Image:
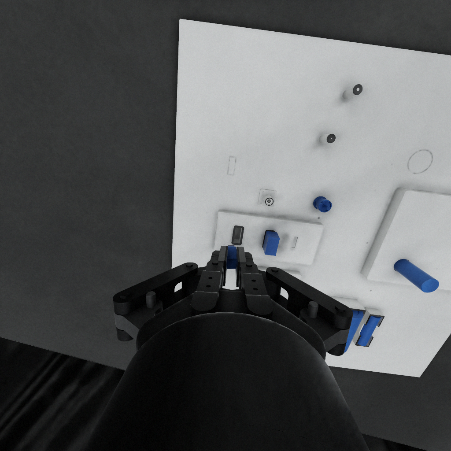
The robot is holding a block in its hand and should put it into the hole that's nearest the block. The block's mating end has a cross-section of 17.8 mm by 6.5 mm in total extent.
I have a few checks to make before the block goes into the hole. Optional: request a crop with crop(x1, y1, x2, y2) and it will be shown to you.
crop(170, 200, 270, 300)
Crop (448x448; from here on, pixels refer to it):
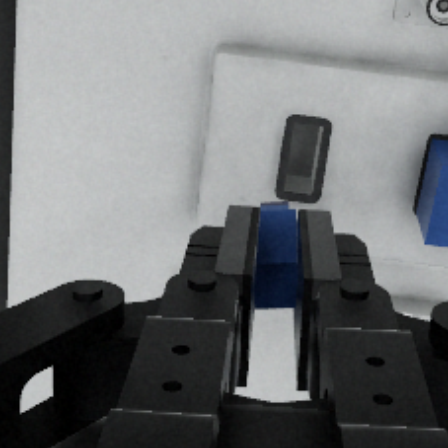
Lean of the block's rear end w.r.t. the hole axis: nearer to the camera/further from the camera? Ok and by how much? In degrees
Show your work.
Leading end at x=276, y=239
20 mm back along its center line: x=276, y=273
If it were straight, that would be at x=275, y=286
The difference has a component of 12.7 px nearer to the camera
At about 4.21 px/mm, that's 12.7 / 4.21 = 3.0 mm
Its rear end leans asin(3.0 / 20) = 9° that way, so its leading end points further from the camera
Answer: Nearer, 9°
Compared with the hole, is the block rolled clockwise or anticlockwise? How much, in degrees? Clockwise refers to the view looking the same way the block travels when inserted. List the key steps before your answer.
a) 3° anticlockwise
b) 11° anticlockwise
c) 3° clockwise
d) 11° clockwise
Across its leading end, its midline runs from x=262, y=239 to x=290, y=238
Matched to the hole, that would run from x=262, y=237 to x=290, y=241
So it's rolled about 11° anticlockwise
Answer: b
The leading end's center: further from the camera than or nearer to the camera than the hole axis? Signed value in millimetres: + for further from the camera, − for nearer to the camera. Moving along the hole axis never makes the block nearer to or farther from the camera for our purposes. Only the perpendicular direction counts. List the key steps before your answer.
Leading end at x=276, y=239, hole at x=303, y=159
Gap along the axis ≈ 27.4 mm
Pushed straight in, it lands at x=278, y=186
Its miss has a component of 26.8 px further from the camera
Scale that way ≈ 3.6 px/mm
Offset = 26.8 / 3.6 = 7.4 mm
Answer: 7.4
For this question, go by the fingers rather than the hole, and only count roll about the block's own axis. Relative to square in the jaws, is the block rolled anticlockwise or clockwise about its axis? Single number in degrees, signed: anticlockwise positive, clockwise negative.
6
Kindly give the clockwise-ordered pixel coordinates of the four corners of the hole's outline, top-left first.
x=293, y=122, x=324, y=126, x=312, y=196, x=283, y=192
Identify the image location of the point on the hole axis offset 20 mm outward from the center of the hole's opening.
x=304, y=195
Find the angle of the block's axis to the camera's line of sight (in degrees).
20°
